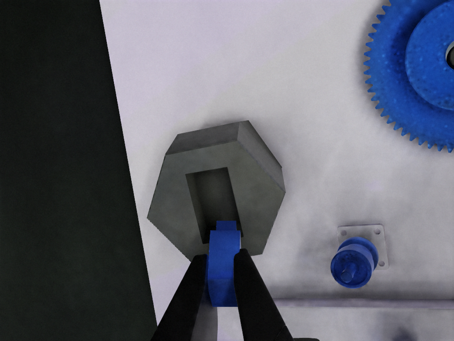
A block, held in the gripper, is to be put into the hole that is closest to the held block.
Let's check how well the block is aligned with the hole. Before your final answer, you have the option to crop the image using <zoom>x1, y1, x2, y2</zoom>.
<zoom>130, 111, 360, 341</zoom>
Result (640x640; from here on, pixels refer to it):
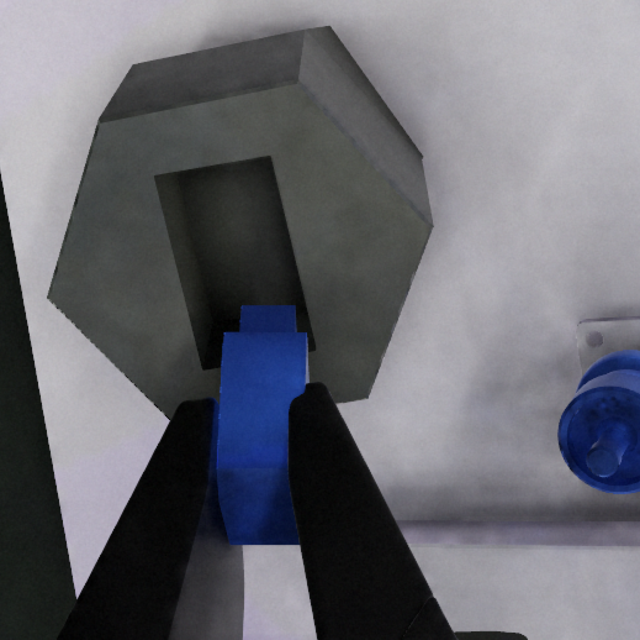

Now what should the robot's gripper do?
Tilt the block's back end 6 degrees towards the camera, pivoting on its leading end. Twist it 10 degrees counterclockwise, as seen from its back end. Shift the block 6.4 mm left and 9.6 mm towards the camera. Then push it straight in.

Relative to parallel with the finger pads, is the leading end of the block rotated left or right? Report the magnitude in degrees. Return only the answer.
0 degrees

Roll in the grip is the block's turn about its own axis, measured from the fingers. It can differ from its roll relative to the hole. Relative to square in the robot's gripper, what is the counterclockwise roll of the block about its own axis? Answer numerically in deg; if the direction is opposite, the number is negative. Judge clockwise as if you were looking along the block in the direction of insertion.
-9

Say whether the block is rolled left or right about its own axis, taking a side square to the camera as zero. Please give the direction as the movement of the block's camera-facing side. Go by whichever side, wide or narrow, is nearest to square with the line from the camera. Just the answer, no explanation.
left
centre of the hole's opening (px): (236,264)
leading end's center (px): (272,371)
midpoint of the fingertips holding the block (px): (254,420)
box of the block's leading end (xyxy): [241, 304, 301, 436]
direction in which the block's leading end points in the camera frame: [0.04, -0.40, 0.92]
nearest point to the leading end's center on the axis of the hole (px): (231,291)
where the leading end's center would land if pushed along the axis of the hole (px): (275,341)
